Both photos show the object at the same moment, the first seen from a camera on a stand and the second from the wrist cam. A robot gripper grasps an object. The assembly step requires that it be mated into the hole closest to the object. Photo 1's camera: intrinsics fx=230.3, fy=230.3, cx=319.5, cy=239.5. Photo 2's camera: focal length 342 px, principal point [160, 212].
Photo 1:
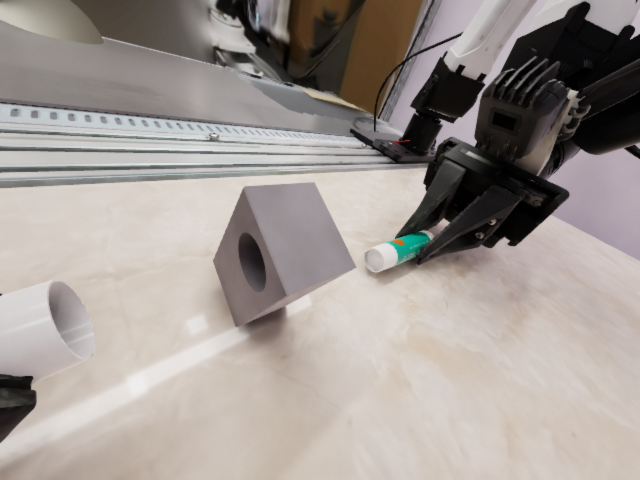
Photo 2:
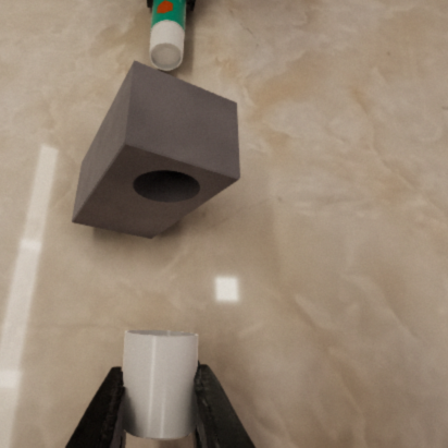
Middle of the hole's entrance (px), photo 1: [251, 262]
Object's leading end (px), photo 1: [74, 318]
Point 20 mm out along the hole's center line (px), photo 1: [184, 281]
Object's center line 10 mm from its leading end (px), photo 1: [7, 343]
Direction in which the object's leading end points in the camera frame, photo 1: [0.79, -0.32, 0.53]
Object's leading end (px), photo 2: [161, 332]
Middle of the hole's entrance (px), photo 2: [166, 187]
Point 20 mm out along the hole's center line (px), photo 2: [163, 249]
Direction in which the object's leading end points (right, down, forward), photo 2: [0.04, -0.96, 0.26]
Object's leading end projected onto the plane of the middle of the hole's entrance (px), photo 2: [168, 190]
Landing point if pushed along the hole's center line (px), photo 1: [251, 267]
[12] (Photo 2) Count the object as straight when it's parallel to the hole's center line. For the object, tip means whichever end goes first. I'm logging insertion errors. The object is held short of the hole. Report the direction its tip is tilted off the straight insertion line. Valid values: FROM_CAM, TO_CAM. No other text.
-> TO_CAM
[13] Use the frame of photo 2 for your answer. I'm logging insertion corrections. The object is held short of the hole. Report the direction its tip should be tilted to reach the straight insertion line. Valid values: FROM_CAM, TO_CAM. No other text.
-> FROM_CAM
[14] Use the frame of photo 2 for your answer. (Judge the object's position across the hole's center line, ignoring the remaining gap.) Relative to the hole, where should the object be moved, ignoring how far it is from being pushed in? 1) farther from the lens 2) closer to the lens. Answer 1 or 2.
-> 2
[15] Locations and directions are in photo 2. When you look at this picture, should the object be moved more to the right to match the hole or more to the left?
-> left
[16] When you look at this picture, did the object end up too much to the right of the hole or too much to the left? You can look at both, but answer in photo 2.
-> right
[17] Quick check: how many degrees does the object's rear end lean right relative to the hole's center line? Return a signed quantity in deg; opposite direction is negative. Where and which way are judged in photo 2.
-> +1
